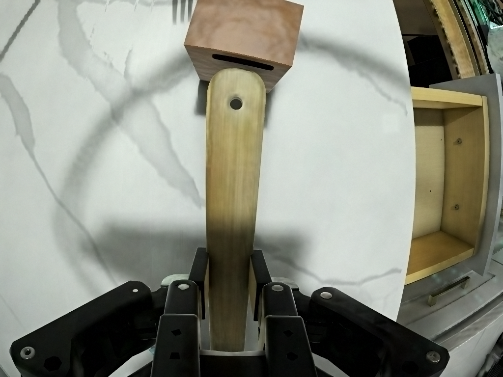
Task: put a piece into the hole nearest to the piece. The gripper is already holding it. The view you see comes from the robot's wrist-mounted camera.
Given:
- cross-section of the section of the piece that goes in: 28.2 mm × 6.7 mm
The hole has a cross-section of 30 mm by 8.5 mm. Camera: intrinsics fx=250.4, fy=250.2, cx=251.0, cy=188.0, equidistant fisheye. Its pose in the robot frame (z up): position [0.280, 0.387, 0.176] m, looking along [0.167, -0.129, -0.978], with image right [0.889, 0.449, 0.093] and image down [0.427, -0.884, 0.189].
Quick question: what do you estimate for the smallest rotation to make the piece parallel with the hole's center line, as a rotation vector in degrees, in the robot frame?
[-1, 0, -8]
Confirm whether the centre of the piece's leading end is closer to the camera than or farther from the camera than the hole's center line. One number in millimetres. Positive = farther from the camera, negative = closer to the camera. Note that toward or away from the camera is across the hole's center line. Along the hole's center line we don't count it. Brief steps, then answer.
Leading end at [238, 68], hole at [243, 61]
Gap along the axis ≈ 2.9 mm
Pushed straight in, it lands at [239, 63]
Its miss has a component of 2.4 px farther from the camera
Scale that way ≈ 0.62 px/mm
Offset = 2.4 / 0.62 = 3.9 mm
Answer: 3.9
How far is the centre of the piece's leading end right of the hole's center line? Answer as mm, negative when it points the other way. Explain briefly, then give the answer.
Leading end at [238, 68], hole at [243, 61]
Gap along the axis ≈ 2.9 mm
Pushed straight in, it lands at [239, 63]
Its miss has a component of 3.0 px left
Scale that way ≈ 2.08 px/mm
Offset = 3.0 / 2.08 = 1.4 mm
Answer: -1.4
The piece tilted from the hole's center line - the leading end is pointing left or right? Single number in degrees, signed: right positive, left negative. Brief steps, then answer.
Leading end at [238, 68]
50 mm back along its center line: [232, 169]
If it were straight, that would be at [217, 168]
The difference has a component of 15.1 px right
At about 2.05 px/mm, that's 15.1 / 2.05 = 7.4 mm
Its back end leans asin(7.4 / 50) = 9° that way, so its leading end points left
Answer: -9
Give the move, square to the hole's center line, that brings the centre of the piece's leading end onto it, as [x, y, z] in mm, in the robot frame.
[1.4, 0.4, 3.8]
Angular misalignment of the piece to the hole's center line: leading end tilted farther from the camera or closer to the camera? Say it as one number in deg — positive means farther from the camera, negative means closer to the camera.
-1
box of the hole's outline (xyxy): [211, 54, 274, 70]
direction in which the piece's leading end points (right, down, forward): [0.06, -0.98, -0.20]
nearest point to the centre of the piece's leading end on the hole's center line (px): [241, 67]
